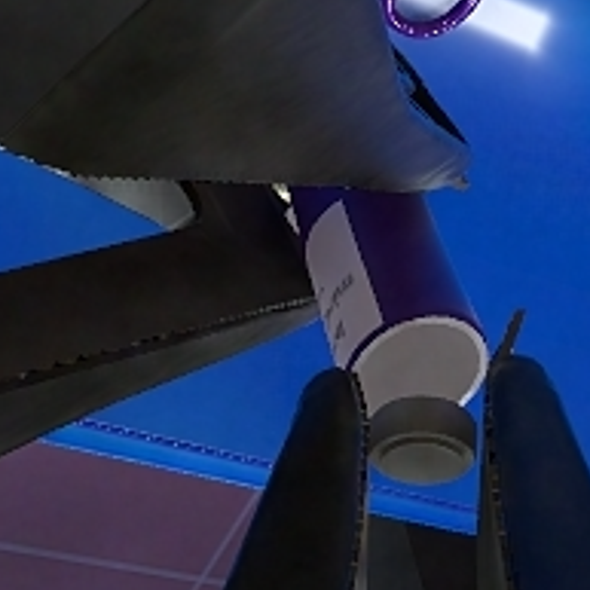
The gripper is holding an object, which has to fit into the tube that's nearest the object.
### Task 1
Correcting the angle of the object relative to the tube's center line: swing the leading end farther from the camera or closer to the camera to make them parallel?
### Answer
farther
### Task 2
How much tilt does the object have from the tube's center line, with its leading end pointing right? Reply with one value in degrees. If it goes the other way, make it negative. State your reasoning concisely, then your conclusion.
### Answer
Leading end at (422, 422)
10 mm back along its center line: (420, 550)
If it were straight, that would be at (457, 528)
The difference has a component of 42.0 px left
At about 13.65 px/mm, that's 42.0 / 13.65 = 3.1 mm
Its tail end leans asin(3.1 / 10) = 18° that way, so its leading end points right
Answer: 18
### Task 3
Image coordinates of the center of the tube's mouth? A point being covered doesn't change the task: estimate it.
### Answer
(418, 373)
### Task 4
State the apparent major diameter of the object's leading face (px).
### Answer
108
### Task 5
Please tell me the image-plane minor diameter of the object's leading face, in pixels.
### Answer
57
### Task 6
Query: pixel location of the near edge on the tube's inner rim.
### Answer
(404, 328)
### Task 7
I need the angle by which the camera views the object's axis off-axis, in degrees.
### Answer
61
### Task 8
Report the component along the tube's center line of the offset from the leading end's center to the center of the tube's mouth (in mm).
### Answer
4.8
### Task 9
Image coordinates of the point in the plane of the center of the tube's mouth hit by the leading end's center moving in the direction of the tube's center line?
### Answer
(408, 377)
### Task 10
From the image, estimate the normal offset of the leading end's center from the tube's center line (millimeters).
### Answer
1.0
